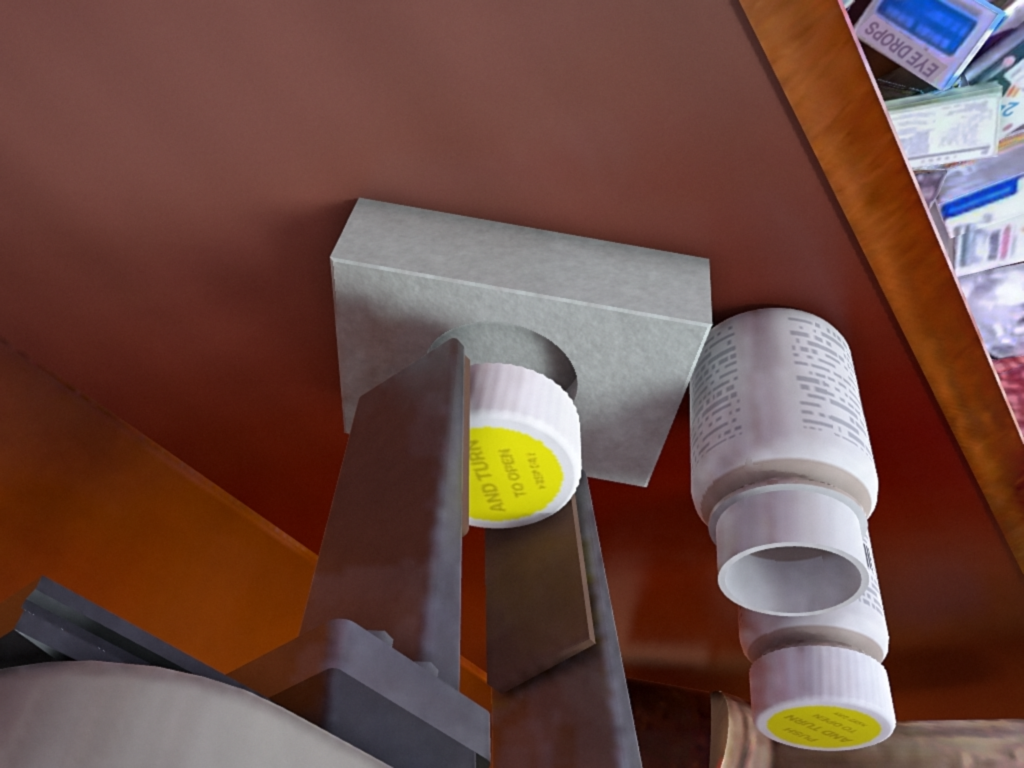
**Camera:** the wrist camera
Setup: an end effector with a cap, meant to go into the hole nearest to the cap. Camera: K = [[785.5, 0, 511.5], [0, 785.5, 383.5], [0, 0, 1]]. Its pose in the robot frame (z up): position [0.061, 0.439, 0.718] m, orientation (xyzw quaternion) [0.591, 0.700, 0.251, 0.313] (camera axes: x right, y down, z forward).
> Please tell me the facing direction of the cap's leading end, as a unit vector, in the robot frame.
[0.09, -0.09, -0.99]
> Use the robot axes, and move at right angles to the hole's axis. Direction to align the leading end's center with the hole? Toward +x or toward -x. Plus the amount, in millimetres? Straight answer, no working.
+x, 12 mm
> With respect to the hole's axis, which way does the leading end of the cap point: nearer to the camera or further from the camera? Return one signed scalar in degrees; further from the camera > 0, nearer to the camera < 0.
+5
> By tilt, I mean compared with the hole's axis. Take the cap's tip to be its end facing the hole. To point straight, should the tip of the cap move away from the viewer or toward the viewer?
toward
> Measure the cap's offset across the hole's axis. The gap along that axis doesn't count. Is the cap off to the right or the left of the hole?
It's off to the right.
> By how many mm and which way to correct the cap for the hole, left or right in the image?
1 mm left
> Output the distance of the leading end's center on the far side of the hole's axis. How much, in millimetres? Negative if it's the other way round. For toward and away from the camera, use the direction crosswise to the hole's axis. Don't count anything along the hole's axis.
-12
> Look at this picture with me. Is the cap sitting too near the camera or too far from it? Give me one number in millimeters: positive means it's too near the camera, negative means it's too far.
+12 mm
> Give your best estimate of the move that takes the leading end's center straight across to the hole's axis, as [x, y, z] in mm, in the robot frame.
[11.7, -1.8, 0.0]
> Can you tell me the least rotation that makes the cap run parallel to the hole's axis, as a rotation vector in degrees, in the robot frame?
[5, 5, 0]
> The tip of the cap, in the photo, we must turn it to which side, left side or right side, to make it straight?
right
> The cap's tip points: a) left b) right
a
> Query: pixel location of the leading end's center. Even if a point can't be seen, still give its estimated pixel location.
[495, 426]
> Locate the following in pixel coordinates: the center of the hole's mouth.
[499, 379]
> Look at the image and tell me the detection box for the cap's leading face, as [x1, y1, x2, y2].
[412, 362, 579, 481]
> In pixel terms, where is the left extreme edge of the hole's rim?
[423, 364]
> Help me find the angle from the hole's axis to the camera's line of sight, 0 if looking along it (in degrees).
47 deg
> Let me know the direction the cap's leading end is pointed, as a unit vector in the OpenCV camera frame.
[0.04, -0.67, 0.74]
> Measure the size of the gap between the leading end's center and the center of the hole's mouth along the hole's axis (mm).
25 mm
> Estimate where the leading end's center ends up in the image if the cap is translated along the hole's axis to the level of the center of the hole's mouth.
[511, 349]
